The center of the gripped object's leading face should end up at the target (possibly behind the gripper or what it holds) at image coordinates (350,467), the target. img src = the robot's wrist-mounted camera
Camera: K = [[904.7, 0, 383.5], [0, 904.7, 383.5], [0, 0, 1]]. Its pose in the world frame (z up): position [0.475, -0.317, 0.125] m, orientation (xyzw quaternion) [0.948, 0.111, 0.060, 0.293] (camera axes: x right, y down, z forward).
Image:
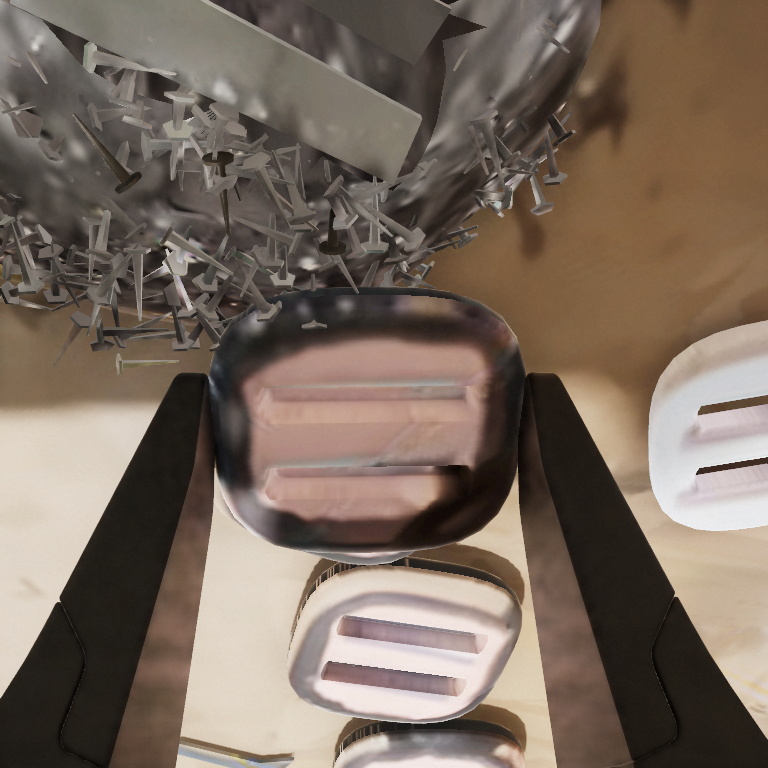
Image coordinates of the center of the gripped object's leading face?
(367, 416)
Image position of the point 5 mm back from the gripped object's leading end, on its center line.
(368, 437)
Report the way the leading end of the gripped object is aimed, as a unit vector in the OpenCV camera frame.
[-0.04, -0.56, 0.83]
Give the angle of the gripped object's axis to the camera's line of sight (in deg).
36 deg
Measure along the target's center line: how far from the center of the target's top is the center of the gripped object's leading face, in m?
0.0103 m
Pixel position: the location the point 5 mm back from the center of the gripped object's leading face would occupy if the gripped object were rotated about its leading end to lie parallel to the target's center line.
(368, 437)
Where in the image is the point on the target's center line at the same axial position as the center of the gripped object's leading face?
(351, 508)
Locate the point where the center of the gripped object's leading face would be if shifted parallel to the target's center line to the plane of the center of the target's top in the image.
(364, 377)
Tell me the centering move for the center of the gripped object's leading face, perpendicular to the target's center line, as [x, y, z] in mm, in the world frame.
[1.9, -18.3, 0.0]
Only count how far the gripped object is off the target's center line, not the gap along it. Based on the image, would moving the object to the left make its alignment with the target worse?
No
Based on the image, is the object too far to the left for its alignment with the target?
No
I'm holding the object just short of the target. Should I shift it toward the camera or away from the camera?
I should shift it away from the camera.
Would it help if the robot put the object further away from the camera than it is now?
Yes
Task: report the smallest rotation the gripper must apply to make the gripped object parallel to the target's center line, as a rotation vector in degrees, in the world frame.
[0, 1, 0]
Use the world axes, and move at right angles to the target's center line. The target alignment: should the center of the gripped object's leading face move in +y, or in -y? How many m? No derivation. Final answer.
-y, 0.0183 m
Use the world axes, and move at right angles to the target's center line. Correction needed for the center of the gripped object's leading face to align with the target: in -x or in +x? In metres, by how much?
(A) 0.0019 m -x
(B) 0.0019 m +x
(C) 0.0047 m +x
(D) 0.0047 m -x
B
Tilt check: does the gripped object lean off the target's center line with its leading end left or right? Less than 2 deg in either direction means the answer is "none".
none
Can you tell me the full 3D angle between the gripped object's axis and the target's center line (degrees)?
1 deg
